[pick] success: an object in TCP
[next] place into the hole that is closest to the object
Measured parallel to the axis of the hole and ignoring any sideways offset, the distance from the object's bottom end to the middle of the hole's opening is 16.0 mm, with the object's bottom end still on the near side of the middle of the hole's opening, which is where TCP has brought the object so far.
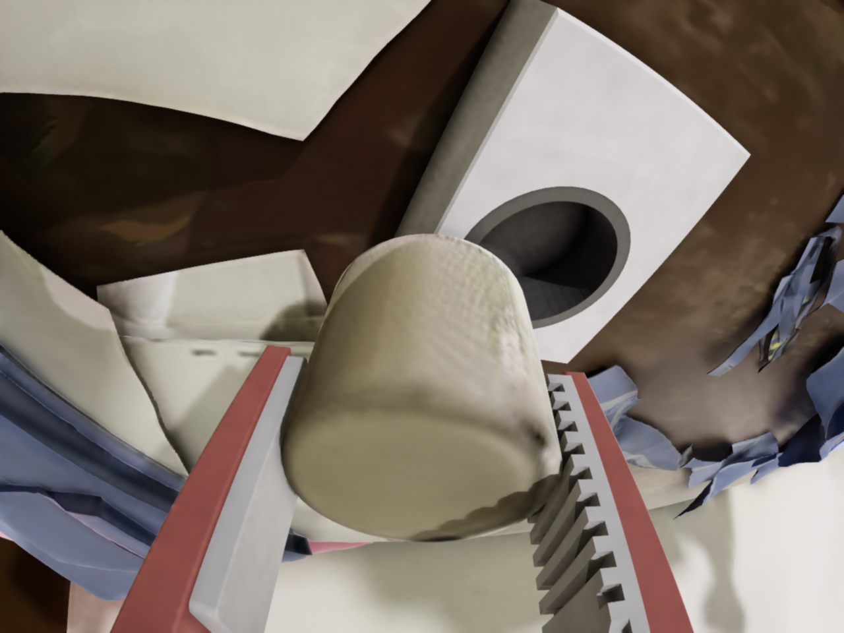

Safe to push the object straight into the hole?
Not yet. Swing the object's back end 4.7° right and 14.1° away from the camera, pivoting on its leading end. Move the object 27.1 mm right and 13.8 mm away from the camera. Then guide it straight in.
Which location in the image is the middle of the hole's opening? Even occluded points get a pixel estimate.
(544, 268)
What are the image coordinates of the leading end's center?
(428, 318)
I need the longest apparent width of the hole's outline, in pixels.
159 px
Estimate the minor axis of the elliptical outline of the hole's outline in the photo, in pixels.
110 px
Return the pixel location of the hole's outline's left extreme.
(468, 292)
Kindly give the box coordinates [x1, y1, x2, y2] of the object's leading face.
[332, 229, 525, 386]
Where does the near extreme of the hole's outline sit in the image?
(532, 205)
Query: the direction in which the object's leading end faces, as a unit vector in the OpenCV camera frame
[0.04, -0.60, 0.80]
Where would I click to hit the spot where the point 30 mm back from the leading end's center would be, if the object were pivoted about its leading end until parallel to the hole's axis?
(452, 463)
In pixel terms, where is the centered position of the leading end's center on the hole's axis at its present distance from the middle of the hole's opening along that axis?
(567, 318)
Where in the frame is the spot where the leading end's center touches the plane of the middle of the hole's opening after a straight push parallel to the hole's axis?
(419, 264)
